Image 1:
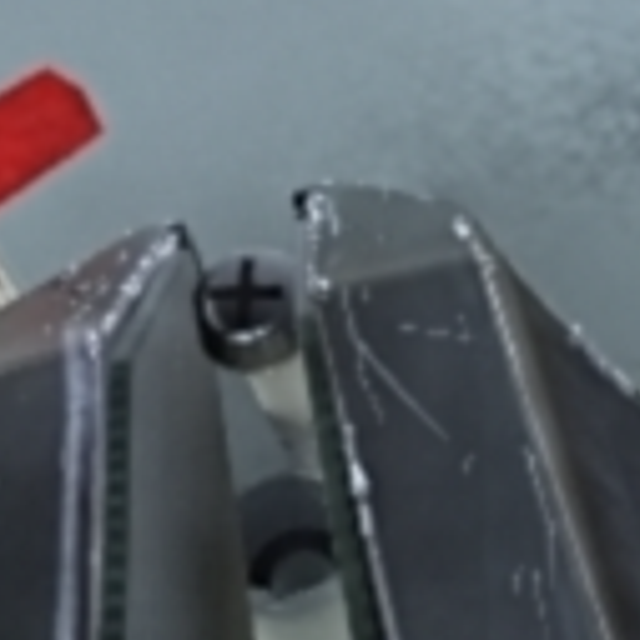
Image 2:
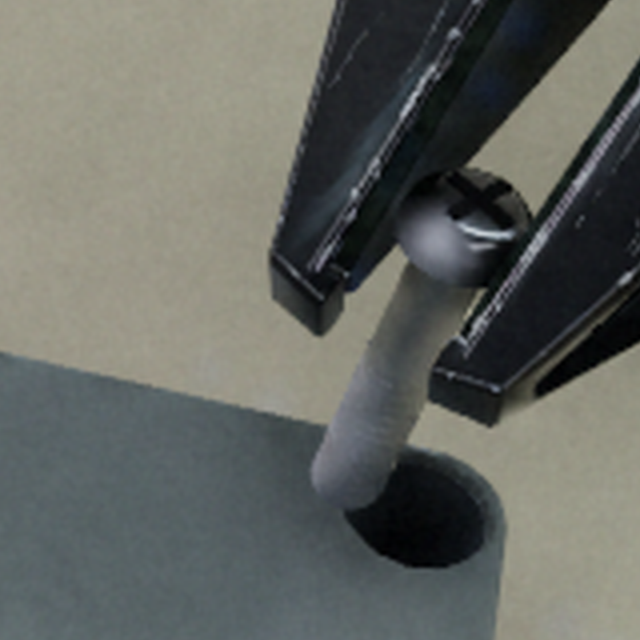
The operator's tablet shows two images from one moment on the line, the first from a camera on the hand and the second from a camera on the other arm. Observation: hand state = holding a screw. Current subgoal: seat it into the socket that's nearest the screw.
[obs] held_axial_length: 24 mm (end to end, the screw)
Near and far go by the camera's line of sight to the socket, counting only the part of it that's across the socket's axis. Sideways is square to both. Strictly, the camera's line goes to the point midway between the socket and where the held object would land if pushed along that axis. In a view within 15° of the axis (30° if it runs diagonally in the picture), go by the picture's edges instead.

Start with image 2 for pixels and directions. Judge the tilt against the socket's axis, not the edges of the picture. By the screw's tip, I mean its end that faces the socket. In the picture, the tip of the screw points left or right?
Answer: left
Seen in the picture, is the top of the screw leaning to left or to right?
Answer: right
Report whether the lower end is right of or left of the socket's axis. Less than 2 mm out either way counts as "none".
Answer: Left
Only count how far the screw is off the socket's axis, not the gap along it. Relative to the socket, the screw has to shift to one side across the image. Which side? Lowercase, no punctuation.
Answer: right
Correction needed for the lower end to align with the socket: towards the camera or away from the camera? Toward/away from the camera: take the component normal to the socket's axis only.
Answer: Away
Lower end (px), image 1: (324, 454)
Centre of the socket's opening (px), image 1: (285, 531)
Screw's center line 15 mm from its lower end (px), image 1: (278, 359)
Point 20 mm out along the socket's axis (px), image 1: (233, 397)
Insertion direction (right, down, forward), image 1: [0.22, 0.58, 0.78]
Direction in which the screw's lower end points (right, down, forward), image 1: [0.27, 0.54, 0.79]
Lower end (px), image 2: (342, 487)
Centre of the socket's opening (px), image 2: (417, 509)
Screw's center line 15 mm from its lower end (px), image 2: (424, 315)
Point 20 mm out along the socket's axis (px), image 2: (511, 275)
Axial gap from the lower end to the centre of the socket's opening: 2.4 mm
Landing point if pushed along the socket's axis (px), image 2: (332, 514)
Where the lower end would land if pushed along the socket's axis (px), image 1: (329, 469)
